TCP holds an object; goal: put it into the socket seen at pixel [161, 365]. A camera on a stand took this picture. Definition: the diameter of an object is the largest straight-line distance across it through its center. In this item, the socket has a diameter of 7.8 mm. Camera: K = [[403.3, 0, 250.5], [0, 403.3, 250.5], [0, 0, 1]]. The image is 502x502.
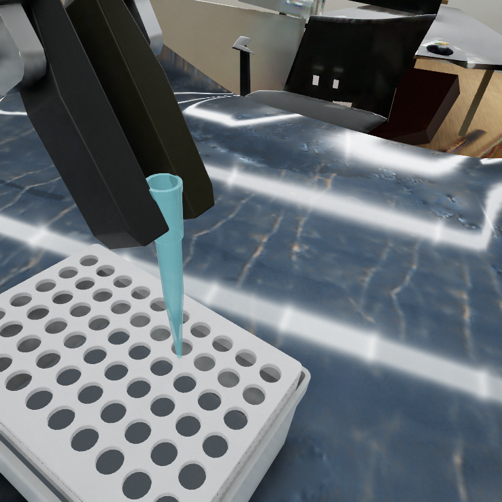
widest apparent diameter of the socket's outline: 23 px
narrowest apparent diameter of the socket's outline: 18 px
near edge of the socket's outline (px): x=161, y=375
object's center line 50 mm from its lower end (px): x=169, y=244
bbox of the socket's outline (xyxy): [149, 356, 172, 375]
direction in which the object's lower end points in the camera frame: [-0.06, 0.77, 0.63]
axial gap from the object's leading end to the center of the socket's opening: 1.5 mm
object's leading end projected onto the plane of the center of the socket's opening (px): x=179, y=359
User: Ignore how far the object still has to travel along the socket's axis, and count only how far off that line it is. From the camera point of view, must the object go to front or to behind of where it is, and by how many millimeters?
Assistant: To front, 2.3 mm
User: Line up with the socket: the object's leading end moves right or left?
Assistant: left
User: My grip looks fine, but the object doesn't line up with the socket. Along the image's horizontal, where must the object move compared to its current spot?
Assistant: To the left of it.
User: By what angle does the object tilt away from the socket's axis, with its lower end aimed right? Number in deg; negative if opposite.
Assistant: 3
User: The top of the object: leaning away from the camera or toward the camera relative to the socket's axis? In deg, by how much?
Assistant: toward, 1°
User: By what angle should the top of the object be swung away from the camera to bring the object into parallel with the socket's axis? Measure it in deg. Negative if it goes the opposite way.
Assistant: 1
